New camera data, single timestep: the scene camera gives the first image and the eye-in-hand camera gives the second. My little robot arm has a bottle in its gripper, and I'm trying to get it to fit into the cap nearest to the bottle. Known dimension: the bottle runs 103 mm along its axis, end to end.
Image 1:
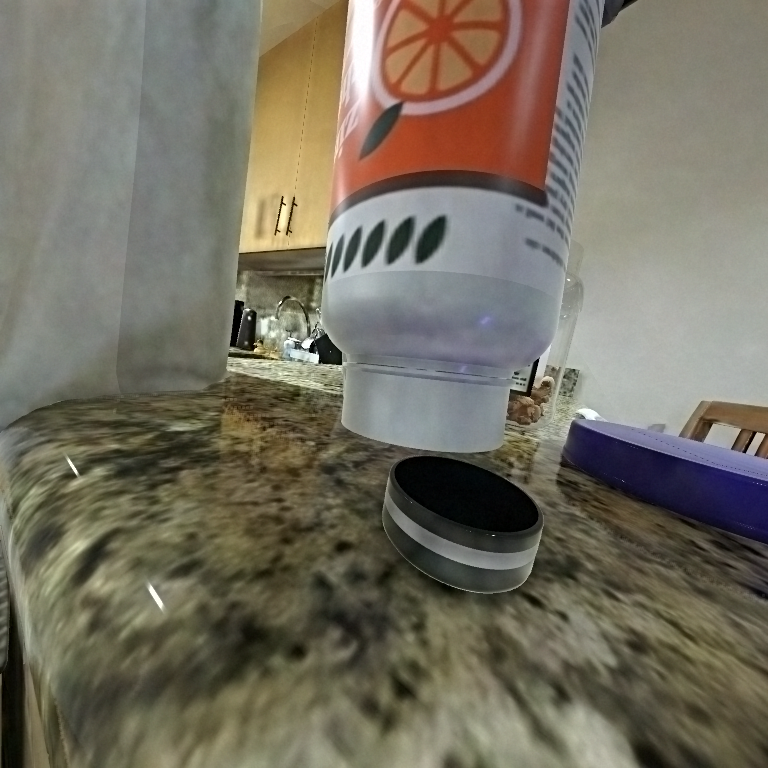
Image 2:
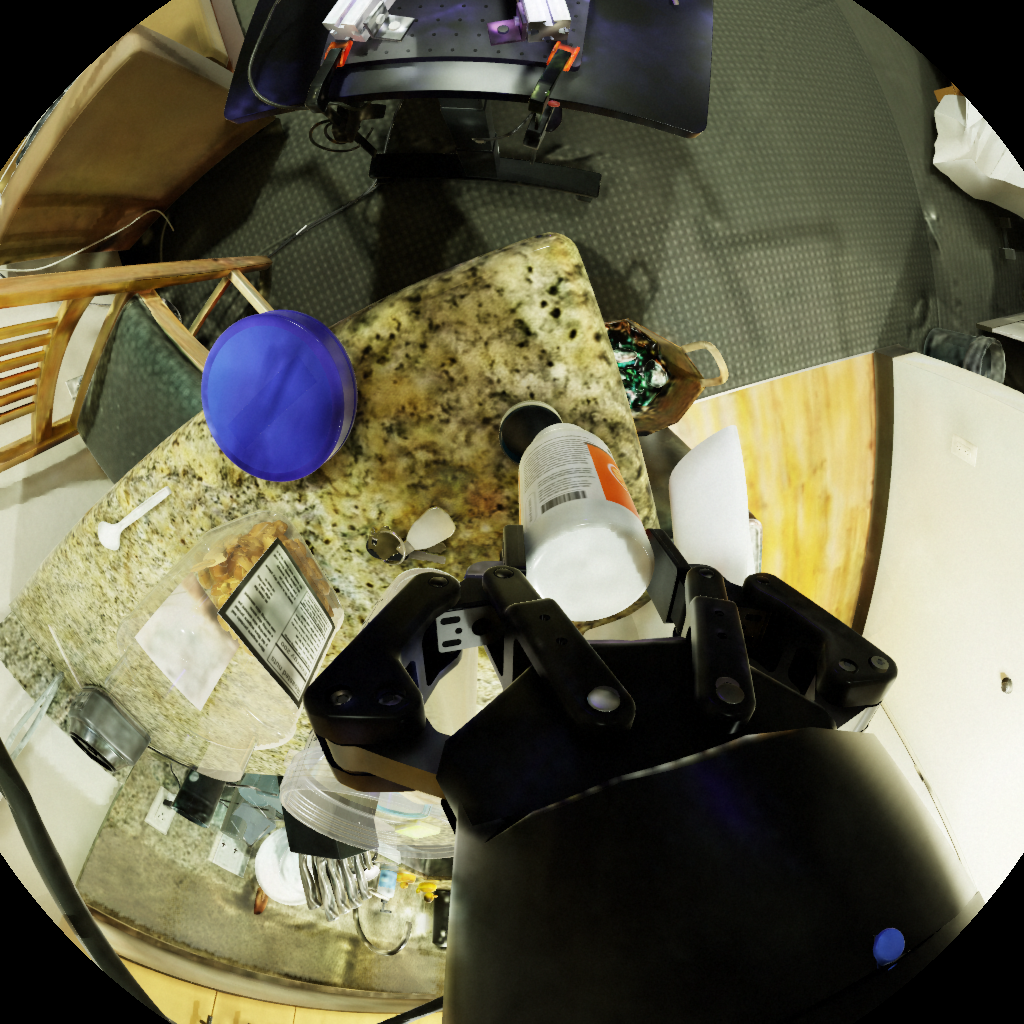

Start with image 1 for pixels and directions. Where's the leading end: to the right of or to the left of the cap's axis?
left
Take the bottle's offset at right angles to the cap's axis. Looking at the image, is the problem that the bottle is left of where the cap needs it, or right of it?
It's left of it.
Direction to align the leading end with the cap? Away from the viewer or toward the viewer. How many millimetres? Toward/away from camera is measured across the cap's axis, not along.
11.1 mm away
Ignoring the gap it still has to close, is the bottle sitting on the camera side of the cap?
Yes
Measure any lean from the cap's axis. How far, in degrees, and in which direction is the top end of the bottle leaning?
5° to the left
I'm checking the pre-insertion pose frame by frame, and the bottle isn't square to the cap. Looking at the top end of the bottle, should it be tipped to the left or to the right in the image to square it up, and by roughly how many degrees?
To the right, about 5°
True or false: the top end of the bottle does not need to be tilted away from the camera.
True
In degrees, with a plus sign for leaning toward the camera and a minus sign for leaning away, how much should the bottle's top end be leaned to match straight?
+2°
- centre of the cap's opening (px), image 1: [461, 485]
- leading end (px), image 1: [419, 427]
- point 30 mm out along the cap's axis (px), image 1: [485, 377]
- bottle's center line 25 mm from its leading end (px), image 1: [431, 321]
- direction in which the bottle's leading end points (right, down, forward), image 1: [-0.11, 0.99, 0.06]
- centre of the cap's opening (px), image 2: [532, 437]
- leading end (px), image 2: [562, 453]
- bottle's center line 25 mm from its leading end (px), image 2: [567, 474]
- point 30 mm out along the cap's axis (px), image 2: [533, 455]
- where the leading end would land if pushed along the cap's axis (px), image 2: [560, 443]
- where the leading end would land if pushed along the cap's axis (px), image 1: [406, 488]
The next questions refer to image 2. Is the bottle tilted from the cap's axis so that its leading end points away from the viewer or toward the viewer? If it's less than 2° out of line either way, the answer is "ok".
toward
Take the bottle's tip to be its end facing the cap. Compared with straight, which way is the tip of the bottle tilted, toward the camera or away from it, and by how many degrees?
Toward the camera, 5°
